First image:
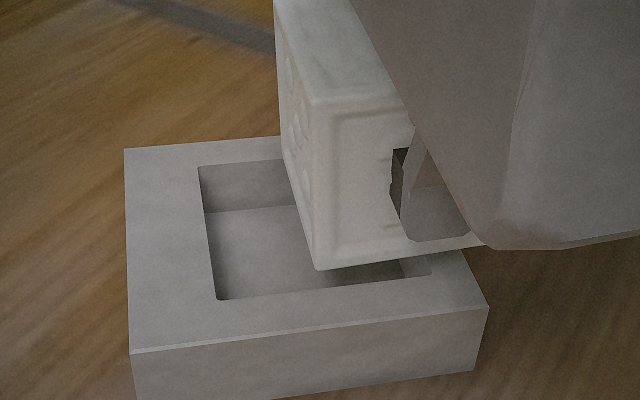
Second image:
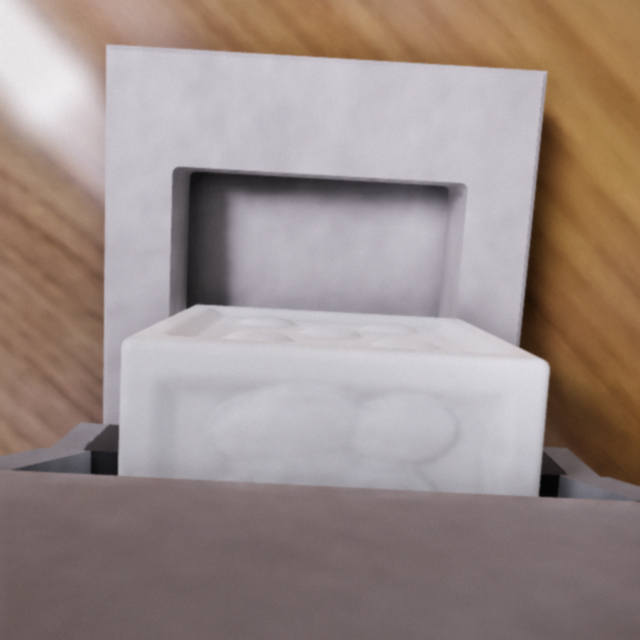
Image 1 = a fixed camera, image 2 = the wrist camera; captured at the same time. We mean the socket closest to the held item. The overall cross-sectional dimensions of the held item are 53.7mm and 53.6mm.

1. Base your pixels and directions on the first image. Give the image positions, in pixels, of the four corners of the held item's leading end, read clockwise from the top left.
(281, 154), (445, 131), (509, 242), (315, 273)
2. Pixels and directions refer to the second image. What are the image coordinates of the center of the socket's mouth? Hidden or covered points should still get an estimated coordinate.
(312, 321)
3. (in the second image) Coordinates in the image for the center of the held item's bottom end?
(320, 443)
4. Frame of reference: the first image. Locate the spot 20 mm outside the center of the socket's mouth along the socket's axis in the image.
(308, 160)
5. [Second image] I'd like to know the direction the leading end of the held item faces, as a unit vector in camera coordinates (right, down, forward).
[-0.01, -0.10, 0.99]
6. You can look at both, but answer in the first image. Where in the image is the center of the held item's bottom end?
(387, 195)
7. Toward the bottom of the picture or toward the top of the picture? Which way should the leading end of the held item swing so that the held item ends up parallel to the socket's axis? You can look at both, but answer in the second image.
Up
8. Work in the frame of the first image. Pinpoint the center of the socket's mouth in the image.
(306, 216)
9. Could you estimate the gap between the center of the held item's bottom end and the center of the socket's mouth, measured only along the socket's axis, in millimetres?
2
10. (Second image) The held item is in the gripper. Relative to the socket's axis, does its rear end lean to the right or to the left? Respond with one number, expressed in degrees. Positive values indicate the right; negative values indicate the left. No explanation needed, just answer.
+0.1
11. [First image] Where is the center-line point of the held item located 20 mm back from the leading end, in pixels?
(390, 139)
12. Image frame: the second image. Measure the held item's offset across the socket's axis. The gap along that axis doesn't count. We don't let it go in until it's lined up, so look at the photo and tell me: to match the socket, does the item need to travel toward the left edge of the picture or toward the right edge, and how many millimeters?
Toward the left edge, 2 mm
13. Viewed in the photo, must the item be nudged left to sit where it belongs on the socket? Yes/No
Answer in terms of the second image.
Yes
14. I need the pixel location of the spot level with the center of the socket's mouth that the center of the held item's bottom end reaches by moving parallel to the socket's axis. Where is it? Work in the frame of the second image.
(320, 439)
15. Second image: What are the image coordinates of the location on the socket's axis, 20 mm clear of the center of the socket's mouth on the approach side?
(312, 339)
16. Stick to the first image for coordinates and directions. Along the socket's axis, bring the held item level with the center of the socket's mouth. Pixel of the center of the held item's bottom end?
(386, 201)
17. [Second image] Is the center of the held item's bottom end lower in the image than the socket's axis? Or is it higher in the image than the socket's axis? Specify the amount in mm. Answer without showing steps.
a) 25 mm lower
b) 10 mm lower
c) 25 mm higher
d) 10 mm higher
a
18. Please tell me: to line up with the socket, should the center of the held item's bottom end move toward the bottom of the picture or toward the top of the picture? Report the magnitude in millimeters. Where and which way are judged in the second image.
25 mm up
